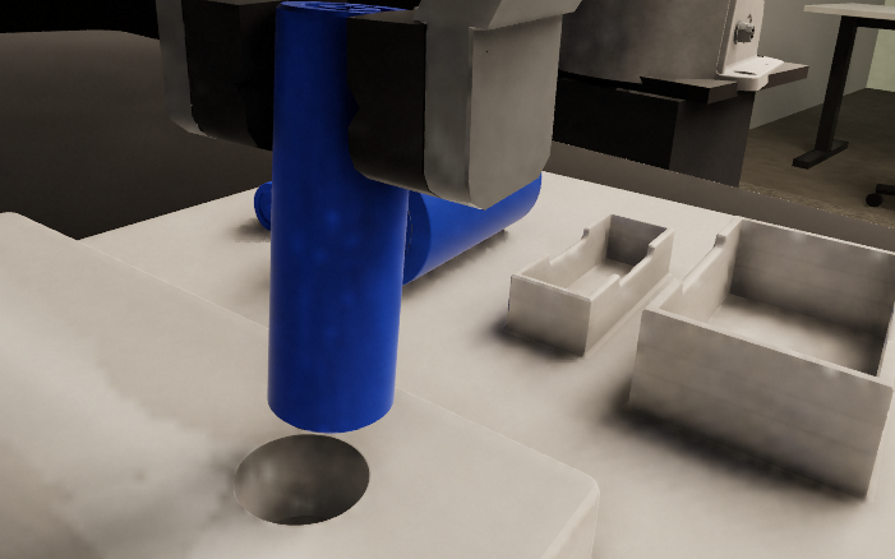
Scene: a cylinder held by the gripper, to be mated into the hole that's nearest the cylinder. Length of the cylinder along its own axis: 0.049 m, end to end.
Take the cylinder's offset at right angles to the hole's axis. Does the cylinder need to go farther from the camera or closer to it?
Closer to the camera, by 3 mm.
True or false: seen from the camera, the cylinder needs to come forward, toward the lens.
True
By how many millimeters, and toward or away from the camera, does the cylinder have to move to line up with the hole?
3 mm toward the camera.
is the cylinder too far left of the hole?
no
